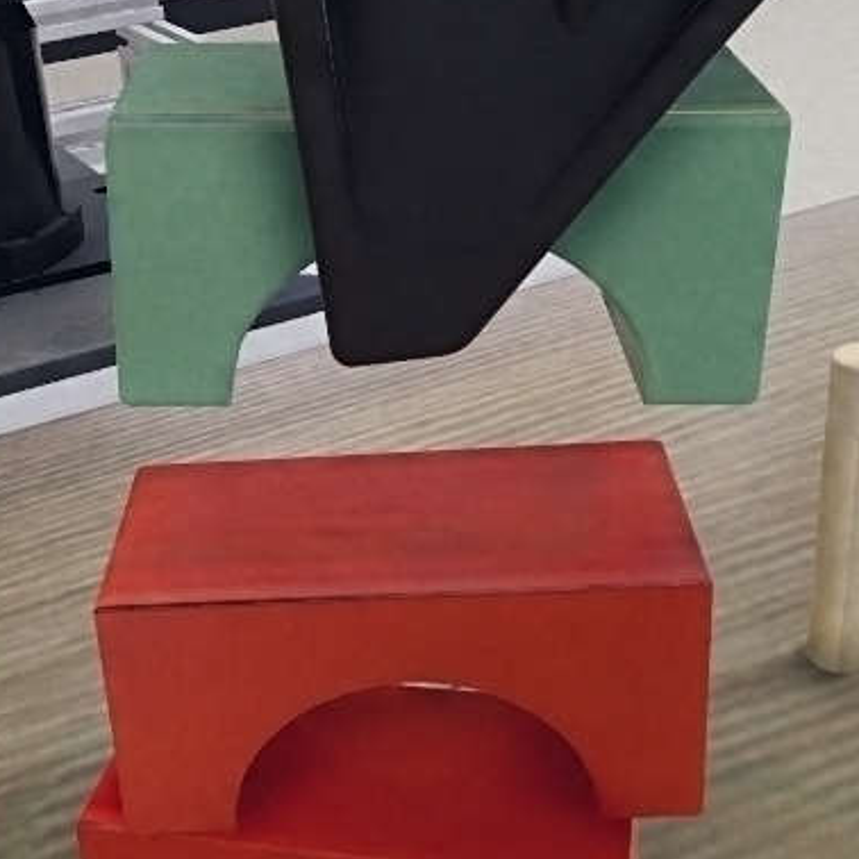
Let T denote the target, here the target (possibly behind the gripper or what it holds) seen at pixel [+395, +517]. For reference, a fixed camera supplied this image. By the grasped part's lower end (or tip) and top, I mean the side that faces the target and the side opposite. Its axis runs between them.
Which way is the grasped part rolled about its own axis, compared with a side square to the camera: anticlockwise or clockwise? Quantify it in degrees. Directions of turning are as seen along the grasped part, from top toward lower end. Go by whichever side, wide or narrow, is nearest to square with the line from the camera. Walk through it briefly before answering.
Across its lower end, its midline runs from (137, 346) to (725, 344)
Square to the camera, that would run from (139, 340) to (728, 350)
So it's rolled about 3° anticlockwise
=> 3° anticlockwise
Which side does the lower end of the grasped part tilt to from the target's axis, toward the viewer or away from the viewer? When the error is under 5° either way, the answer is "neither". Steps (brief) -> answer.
If it were straight, the grasped part would be seen about 66° from end-on
It's seen about 66° from end-on
Its top leans 66 - 66 = 0°
=> neither
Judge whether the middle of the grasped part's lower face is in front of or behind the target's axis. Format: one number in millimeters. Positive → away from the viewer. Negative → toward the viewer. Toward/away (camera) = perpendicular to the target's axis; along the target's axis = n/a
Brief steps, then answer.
Lower end at (428, 345), target at (395, 517)
Gap along the axis ≈ 16.0 mm
Pushed straight on, it lands at (434, 480)
Its miss has a component of 35.4 px away from the viewer
Scale that way ≈ 4.7 px/mm
Offset = 35.4 / 4.7 = 7.5 mm
=> 7.5
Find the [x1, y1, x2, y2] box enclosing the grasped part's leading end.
[118, 290, 759, 409]
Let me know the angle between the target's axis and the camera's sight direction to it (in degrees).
59
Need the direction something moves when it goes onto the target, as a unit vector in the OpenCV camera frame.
[0.09, 0.89, 0.45]
